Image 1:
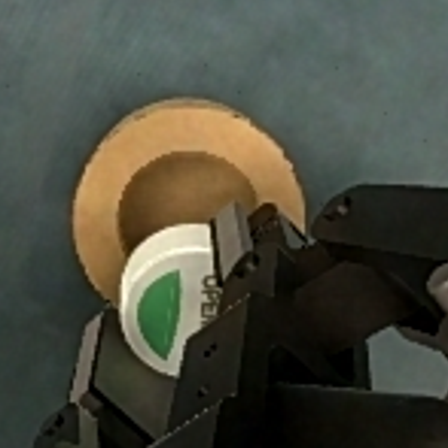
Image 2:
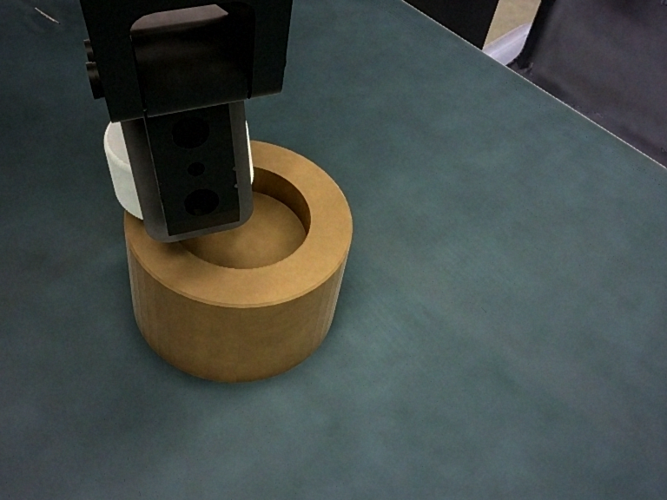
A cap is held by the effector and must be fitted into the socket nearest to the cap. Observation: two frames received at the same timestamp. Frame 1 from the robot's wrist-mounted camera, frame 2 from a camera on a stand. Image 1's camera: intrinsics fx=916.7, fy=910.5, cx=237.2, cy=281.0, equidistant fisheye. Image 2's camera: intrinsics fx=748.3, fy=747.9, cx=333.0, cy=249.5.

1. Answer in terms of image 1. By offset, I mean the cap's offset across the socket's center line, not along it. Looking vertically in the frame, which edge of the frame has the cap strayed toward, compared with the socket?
The bottom edge

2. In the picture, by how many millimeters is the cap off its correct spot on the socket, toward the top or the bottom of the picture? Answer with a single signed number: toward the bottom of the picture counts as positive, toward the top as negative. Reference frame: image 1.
+14.4 mm

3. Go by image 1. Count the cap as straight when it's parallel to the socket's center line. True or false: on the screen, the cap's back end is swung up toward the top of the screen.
False

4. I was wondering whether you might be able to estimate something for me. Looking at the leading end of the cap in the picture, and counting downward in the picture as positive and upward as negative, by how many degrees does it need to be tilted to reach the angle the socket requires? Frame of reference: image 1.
+9°

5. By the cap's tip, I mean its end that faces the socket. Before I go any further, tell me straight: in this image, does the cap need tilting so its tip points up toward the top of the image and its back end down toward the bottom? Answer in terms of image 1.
No
